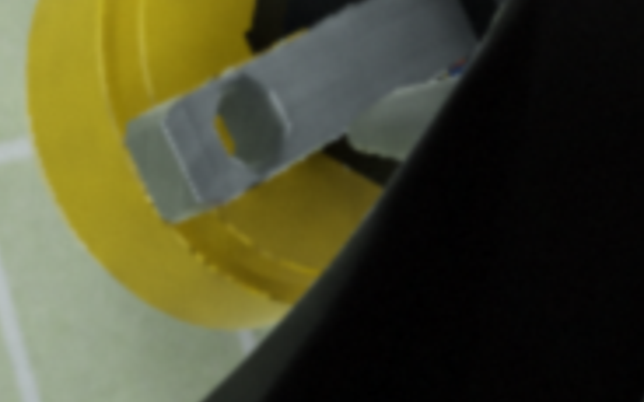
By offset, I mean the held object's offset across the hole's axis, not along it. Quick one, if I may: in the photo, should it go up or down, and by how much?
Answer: Up, 4 mm
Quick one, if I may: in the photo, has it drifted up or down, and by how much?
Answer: Down, 4 mm
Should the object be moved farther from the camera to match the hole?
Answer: No
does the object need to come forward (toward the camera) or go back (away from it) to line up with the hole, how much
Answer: forward, 1 mm
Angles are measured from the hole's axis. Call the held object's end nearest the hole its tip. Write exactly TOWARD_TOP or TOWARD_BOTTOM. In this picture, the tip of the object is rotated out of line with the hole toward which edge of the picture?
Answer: TOWARD_TOP
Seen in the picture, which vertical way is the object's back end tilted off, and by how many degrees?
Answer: Down, 6°
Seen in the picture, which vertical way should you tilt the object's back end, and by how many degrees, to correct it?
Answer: Up, 6°
